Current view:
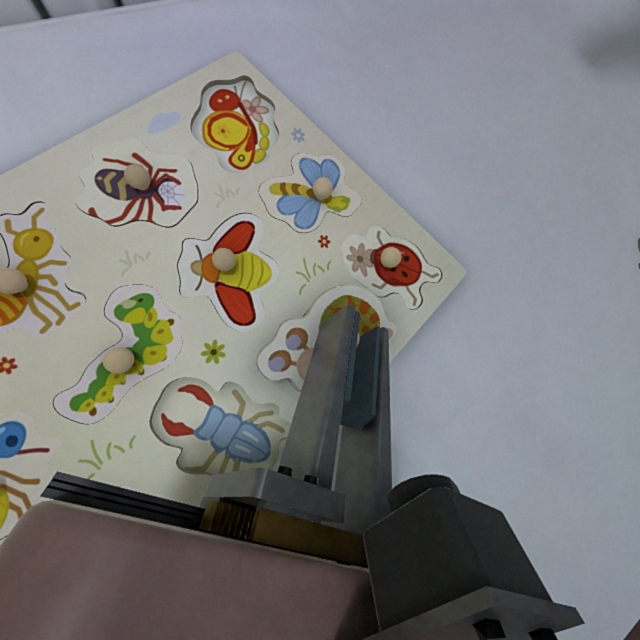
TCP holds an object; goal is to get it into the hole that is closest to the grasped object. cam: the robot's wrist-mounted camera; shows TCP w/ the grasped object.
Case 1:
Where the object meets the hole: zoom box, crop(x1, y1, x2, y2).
crop(220, 220, 480, 480)
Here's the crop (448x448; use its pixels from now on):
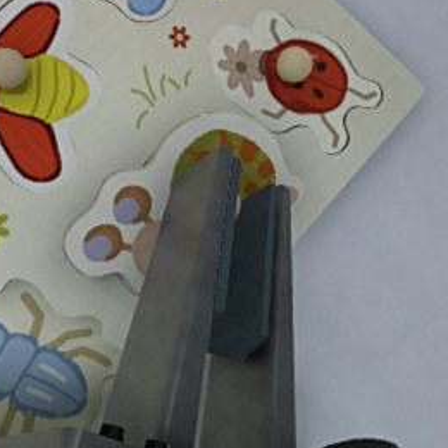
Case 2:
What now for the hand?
Swing the object's tail end 11° to the left and 21° toward the top of the picture, pivoting on its leading end. Move the object 1.3 mm toward the bottom of the picture. Then push it straight in.
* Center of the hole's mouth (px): (177, 223)
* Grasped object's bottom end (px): (188, 212)
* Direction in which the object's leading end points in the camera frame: [-0.34, -0.15, 0.93]
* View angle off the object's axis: 26°
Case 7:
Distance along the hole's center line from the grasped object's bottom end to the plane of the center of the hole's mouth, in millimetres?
Can't tell exactly when looking along the axis: roughly 10 to 28 mm. A look from the side would settle it.
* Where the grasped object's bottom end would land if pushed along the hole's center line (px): (177, 219)
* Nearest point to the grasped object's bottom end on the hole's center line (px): (188, 216)
